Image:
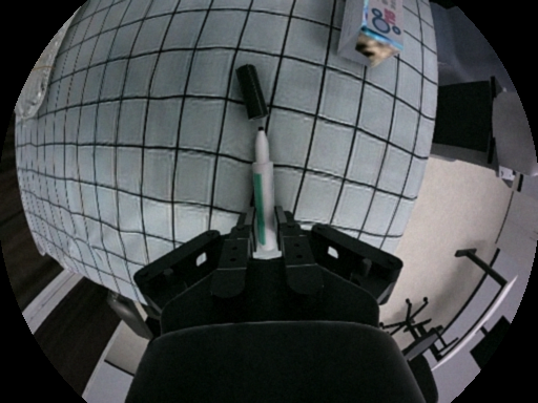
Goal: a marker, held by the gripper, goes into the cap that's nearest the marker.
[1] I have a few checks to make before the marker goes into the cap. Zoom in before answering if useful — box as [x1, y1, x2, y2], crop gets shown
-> [210, 70, 320, 180]
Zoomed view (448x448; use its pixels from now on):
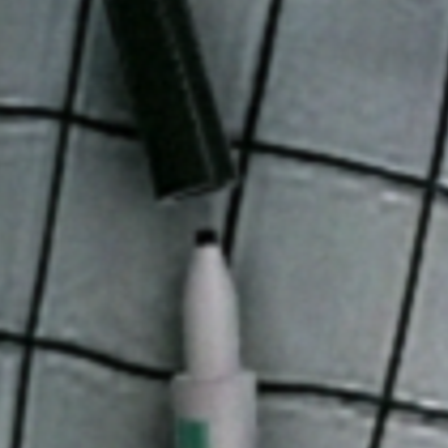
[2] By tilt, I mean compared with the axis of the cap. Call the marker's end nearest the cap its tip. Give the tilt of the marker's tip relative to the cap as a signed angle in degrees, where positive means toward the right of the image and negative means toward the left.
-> +12°
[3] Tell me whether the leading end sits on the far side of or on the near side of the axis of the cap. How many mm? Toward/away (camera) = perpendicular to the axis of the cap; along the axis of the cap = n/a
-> Can't tell exactly from this view: probably between 19.0 mm to the near side and 9.0 mm to the far side. I'd look again from closer, or from another side.
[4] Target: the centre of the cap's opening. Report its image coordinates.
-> (198, 192)
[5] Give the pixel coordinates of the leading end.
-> (205, 229)
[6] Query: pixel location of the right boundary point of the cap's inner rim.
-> (226, 185)
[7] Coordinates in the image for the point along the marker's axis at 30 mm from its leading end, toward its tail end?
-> (214, 389)
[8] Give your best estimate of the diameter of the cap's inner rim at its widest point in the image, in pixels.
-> 56 px
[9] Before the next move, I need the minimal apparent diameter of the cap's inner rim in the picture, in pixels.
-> 6 px
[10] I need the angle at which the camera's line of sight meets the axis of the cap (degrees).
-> 83 degrees
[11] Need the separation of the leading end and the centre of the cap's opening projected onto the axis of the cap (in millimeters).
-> 7.0 mm
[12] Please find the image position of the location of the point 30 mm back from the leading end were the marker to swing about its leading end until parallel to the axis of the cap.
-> (246, 384)
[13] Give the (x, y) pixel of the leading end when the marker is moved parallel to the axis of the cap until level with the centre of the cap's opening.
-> (196, 193)
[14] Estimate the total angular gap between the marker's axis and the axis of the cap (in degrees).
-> 12 degrees
